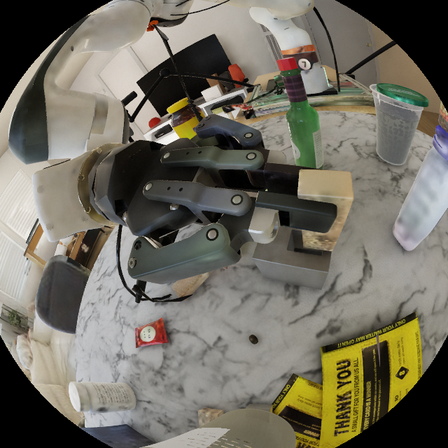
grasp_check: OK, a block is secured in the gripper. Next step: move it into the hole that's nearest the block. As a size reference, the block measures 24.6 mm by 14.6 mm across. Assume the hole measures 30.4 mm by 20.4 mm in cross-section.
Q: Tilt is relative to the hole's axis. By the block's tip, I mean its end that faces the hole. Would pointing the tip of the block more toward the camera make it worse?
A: No
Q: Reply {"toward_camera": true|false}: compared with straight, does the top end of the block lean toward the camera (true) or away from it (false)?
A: {"toward_camera": true}
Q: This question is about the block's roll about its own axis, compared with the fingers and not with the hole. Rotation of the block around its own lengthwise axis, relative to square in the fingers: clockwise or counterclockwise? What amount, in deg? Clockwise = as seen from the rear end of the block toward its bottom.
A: 2 degrees counterclockwise
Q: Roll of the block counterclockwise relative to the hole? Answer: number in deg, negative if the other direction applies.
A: 2
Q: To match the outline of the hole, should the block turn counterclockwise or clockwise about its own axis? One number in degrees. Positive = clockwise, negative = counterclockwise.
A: 2
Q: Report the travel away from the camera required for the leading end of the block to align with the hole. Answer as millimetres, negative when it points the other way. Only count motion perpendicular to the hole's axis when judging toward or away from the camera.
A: 0.7
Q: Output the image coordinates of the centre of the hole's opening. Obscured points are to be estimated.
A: (306, 242)
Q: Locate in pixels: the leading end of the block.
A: (318, 241)
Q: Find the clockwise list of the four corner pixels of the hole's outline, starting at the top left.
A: (291, 229), (325, 233), (322, 255), (286, 250)
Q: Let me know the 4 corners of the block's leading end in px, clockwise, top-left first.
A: (305, 231), (334, 234), (332, 251), (303, 247)
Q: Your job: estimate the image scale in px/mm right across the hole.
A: 1.2
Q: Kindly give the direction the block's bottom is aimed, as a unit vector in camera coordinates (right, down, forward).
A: [0.44, 0.42, 0.80]
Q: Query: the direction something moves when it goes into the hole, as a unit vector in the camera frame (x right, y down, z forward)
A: [0.41, 0.55, 0.73]
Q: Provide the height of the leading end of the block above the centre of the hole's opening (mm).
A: 3.5
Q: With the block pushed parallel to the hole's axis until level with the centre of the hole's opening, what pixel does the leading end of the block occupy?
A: (318, 243)
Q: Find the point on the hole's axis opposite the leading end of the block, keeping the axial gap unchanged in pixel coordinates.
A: (306, 240)
